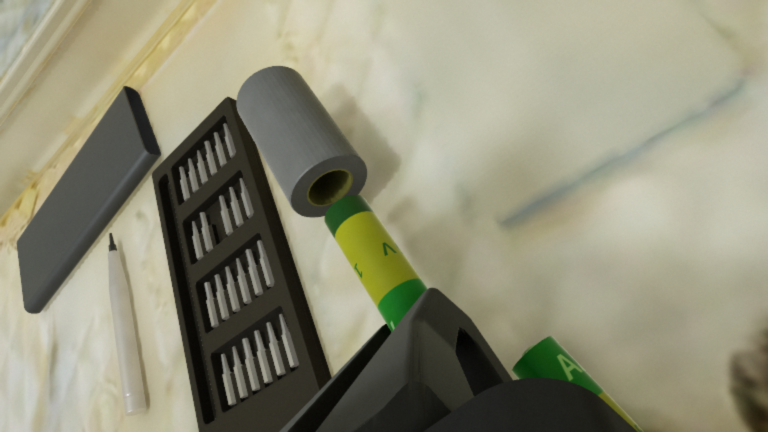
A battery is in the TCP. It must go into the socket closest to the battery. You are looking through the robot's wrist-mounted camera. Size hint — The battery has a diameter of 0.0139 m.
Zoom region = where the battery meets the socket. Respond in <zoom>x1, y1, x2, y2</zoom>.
<zoom>230, 100, 470, 340</zoom>
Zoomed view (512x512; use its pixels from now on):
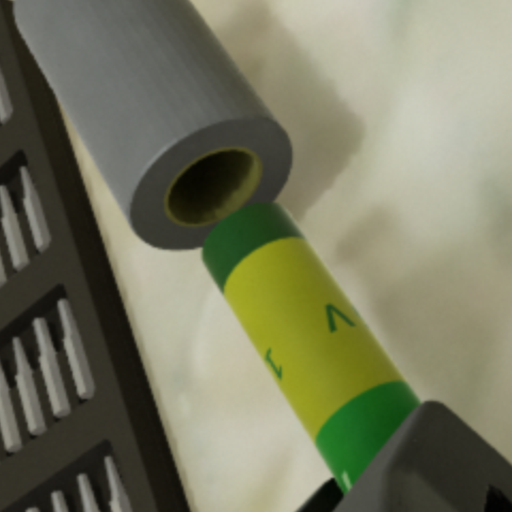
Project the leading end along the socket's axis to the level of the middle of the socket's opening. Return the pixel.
(206, 176)
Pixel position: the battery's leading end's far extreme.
(260, 259)
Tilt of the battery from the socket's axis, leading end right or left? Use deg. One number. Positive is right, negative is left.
0
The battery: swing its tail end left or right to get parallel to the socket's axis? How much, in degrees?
0°
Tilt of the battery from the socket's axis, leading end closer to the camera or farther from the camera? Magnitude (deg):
1° farther
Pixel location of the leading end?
(245, 236)
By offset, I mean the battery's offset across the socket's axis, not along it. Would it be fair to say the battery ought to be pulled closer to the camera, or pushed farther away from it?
pushed
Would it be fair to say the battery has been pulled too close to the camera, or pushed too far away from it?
pulled
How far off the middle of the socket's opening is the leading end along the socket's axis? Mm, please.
12.5 mm
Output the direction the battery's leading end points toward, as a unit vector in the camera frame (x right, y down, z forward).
[-0.50, -0.70, 0.52]
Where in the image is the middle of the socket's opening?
(214, 187)
